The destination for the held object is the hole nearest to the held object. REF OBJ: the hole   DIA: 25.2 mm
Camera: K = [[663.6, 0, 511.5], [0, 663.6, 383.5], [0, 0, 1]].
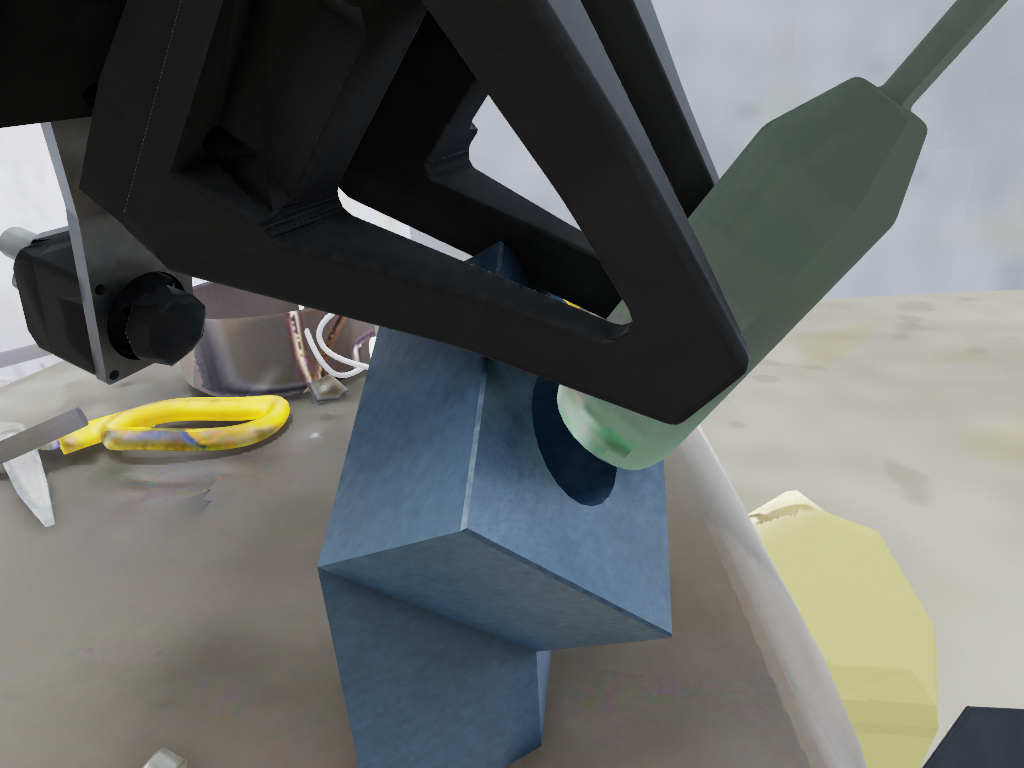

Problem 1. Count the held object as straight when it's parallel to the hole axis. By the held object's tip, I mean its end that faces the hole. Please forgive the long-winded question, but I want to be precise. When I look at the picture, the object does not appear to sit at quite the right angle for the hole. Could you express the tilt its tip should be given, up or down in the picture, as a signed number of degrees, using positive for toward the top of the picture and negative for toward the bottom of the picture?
+24.7°
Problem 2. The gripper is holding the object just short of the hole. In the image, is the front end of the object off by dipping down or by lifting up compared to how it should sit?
down
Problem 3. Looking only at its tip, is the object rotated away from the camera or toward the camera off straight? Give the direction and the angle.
Away from the camera, 10.4°
